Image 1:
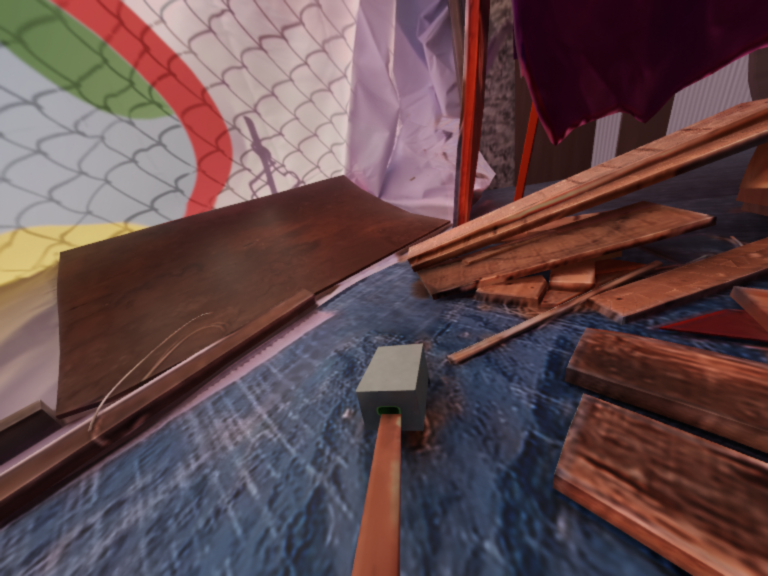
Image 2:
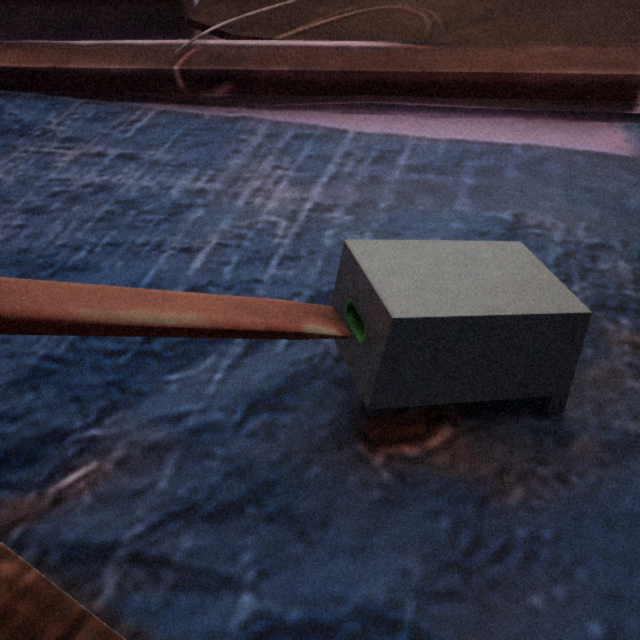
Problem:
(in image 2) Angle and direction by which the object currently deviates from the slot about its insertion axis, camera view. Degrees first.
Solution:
6.7° clockwise
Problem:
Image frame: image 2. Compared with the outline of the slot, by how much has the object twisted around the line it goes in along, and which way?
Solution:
Clockwise, 6.7°.
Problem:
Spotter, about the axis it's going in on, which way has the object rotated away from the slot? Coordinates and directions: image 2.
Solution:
Clockwise
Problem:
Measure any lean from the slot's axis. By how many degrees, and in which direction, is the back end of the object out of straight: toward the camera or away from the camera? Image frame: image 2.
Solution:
15.6°, toward the camera
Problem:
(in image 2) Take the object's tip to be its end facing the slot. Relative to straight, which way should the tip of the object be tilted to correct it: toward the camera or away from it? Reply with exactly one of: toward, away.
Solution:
toward
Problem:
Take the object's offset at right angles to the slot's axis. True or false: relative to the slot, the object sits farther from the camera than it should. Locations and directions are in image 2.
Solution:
False
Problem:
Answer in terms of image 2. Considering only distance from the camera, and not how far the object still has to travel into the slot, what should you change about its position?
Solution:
Move it farther from the camera
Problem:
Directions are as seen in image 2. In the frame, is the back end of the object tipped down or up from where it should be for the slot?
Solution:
up
